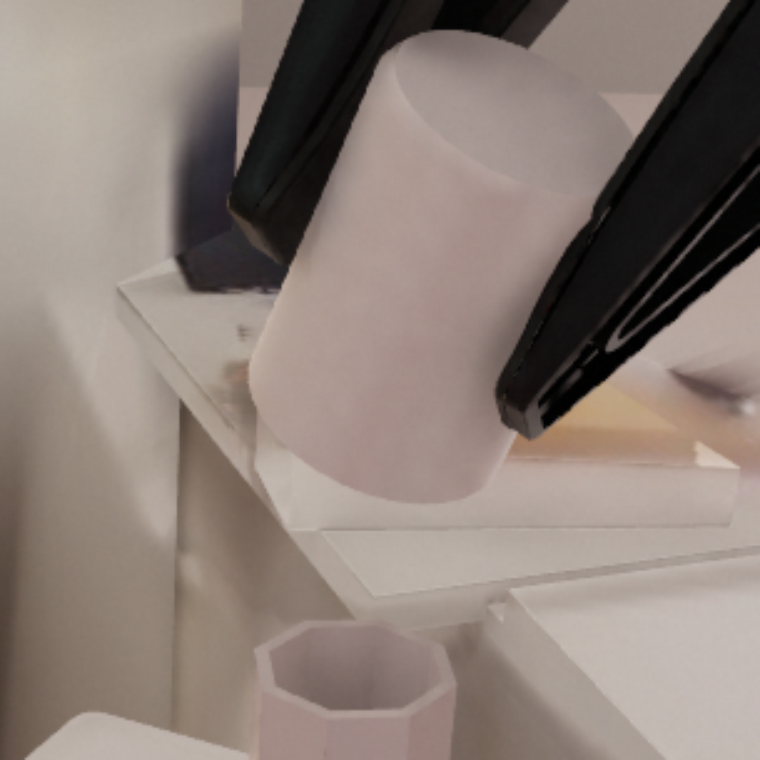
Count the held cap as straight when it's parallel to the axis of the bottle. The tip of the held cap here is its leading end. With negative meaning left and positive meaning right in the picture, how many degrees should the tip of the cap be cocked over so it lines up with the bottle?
16°
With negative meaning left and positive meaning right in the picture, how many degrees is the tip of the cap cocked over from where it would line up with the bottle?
-16°
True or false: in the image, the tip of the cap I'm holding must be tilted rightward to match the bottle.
True
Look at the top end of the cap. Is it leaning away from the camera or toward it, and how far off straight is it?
Toward the camera, 16 degrees
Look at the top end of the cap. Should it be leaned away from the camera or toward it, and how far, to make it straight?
Away from the camera, 16 degrees
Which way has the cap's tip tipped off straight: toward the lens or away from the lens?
Away from the lens, by 16°.
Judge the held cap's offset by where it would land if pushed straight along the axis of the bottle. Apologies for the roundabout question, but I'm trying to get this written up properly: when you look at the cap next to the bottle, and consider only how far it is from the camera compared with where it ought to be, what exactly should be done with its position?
Move it closer to the camera
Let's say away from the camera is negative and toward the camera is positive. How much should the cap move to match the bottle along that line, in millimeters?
+4.9 mm
